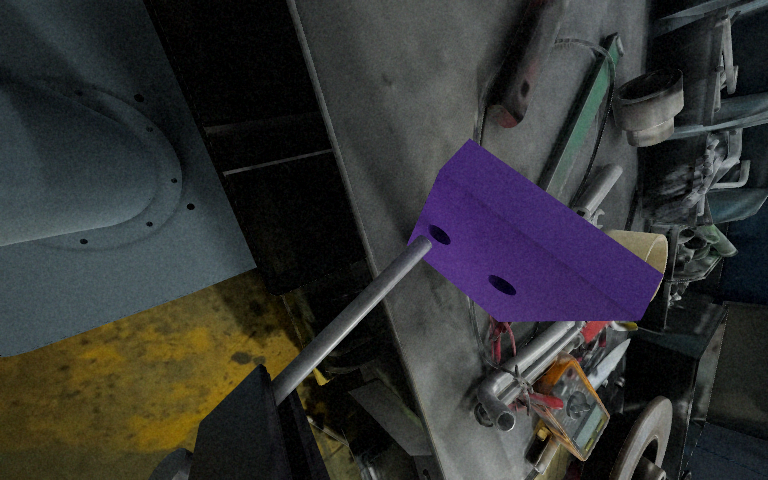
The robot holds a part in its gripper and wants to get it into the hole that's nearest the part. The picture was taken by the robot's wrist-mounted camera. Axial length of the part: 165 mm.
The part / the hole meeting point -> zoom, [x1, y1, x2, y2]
[370, 200, 470, 300]
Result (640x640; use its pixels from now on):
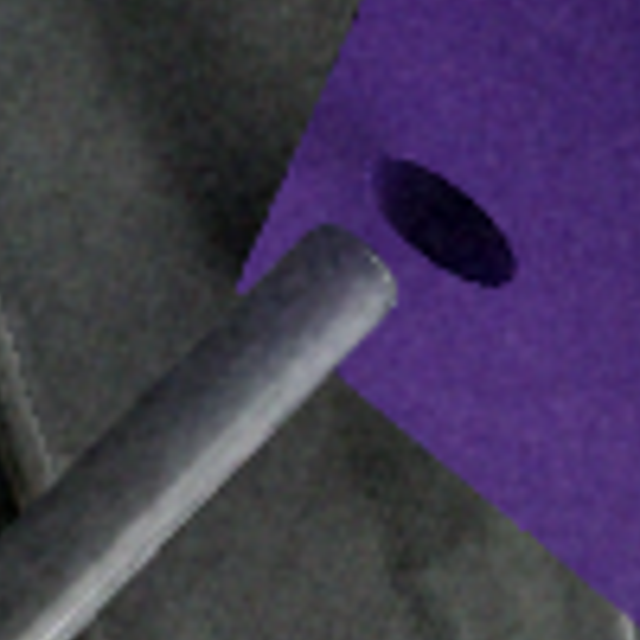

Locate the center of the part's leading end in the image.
(361, 257)

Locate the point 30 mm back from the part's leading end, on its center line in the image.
(102, 518)

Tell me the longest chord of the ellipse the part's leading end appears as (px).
112 px

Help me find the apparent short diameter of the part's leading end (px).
42 px

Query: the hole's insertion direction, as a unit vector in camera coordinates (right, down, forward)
[0.66, -0.71, 0.26]

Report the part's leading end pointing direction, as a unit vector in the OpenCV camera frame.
[0.70, -0.66, 0.26]

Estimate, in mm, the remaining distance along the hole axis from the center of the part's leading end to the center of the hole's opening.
6.0 mm

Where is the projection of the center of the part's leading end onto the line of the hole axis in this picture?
(393, 275)

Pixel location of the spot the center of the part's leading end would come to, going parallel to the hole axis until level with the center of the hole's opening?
(406, 205)

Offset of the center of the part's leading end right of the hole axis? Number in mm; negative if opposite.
-2.9

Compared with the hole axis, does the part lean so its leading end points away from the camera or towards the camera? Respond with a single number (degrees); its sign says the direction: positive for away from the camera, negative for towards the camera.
+1

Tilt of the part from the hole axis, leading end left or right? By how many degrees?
Right, 3°

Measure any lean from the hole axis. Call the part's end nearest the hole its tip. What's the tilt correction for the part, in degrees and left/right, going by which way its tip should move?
3° left

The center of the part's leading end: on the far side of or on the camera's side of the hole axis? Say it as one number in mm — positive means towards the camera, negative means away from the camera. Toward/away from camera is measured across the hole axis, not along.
-1.5

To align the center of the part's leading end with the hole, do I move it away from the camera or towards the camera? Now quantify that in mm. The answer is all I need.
Towards, 1.5 mm
